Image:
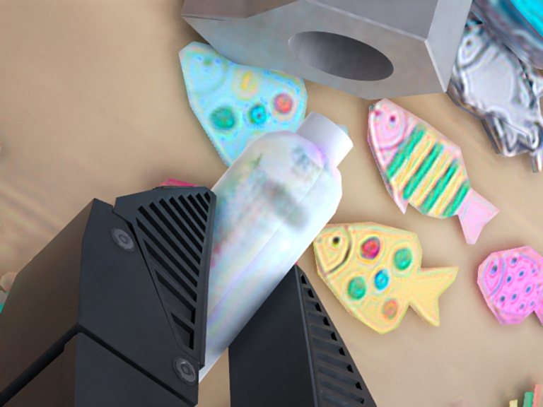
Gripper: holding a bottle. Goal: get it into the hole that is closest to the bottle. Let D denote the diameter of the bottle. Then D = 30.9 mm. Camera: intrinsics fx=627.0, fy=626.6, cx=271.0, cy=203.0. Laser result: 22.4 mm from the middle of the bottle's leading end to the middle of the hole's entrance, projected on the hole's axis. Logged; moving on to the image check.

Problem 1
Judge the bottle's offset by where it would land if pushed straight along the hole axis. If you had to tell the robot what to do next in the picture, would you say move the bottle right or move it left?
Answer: I'd say move it left.

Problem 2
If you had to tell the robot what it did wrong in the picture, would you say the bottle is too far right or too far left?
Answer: I'd say it's too far right.

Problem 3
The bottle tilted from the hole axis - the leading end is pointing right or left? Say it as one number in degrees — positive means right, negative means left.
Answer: 21.7

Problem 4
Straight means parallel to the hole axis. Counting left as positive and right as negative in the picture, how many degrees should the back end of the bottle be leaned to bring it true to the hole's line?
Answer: -21.7°

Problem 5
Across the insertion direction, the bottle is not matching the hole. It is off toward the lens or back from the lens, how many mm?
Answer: Toward the lens, 3.1 mm.
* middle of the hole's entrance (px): (340, 57)
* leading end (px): (331, 129)
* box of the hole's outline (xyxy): [288, 31, 393, 80]
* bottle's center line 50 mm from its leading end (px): (219, 267)
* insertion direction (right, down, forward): [0.29, -0.95, 0.12]
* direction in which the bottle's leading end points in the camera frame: [0.63, -0.77, 0.10]
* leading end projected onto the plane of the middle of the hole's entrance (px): (353, 57)
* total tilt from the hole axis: 21.7°
